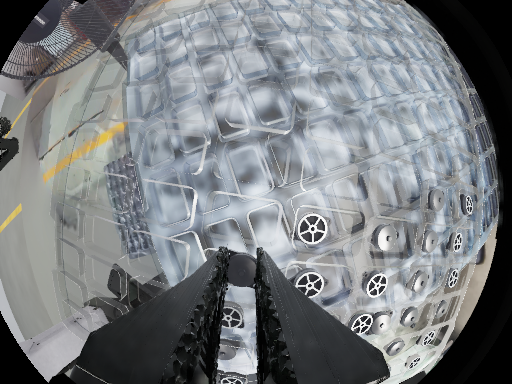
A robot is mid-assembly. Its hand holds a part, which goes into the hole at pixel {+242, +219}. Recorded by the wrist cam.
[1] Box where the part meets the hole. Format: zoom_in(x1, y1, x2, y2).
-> zoom_in(150, 134, 400, 384)
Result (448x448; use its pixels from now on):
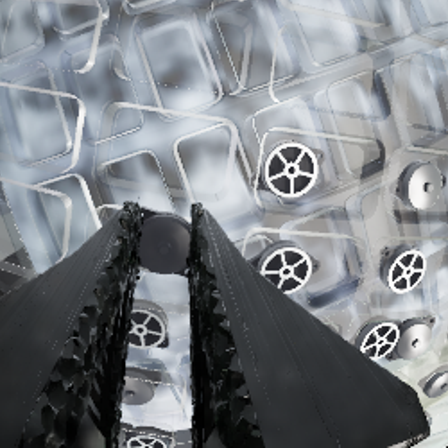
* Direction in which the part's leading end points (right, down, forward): [-0.05, 0.09, 0.99]
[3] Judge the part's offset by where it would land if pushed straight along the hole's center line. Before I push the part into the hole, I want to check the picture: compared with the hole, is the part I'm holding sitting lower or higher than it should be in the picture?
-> lower
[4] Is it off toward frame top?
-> No
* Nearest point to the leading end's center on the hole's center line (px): (164, 152)
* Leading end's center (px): (164, 241)
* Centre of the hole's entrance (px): (165, 152)
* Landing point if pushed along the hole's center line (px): (165, 239)
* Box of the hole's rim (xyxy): [92, 98, 241, 206]
